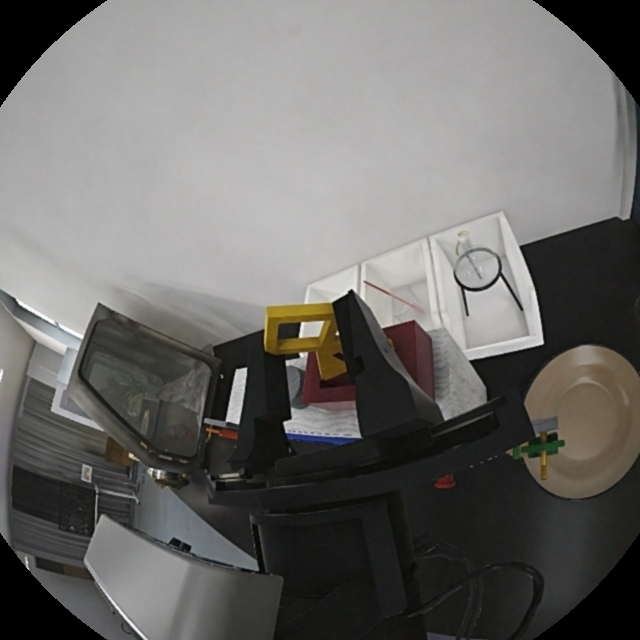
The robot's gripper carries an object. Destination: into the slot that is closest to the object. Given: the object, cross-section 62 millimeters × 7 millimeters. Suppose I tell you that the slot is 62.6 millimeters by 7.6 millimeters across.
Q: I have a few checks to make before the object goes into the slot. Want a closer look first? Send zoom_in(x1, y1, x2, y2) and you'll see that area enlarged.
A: zoom_in(210, 190, 470, 450)
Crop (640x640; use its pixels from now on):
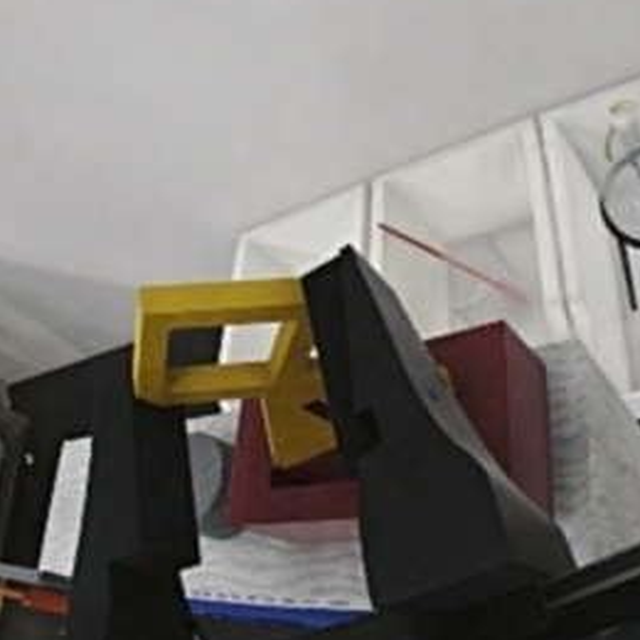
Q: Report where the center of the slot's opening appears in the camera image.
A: [343, 470]
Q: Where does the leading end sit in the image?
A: [364, 423]
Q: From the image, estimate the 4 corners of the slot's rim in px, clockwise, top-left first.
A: [270, 468], [430, 445], [430, 470], [268, 489]
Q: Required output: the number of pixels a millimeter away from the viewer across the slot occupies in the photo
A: 2.4
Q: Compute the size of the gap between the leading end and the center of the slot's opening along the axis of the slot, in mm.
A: 4.6
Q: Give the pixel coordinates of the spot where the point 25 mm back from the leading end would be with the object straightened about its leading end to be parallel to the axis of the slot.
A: [315, 397]
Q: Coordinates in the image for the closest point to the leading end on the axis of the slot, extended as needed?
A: [335, 466]
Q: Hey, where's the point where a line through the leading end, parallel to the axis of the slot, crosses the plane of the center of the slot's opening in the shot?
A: [372, 427]
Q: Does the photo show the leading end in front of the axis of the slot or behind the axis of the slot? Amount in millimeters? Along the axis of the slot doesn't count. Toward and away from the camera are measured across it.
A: 3.4 mm in front
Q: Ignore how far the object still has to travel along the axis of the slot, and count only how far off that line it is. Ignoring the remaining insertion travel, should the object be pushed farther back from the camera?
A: Yes.
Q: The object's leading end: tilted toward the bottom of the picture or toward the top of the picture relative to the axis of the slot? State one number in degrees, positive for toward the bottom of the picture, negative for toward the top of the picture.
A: -0.4
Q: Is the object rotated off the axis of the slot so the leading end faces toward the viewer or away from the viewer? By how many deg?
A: 9.4° away
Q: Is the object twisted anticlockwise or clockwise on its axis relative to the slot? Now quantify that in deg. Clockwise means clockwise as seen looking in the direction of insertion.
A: 17.3° anticlockwise
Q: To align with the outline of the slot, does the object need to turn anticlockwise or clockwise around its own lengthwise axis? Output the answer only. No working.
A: clockwise
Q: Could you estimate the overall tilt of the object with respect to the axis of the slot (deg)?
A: 9.4
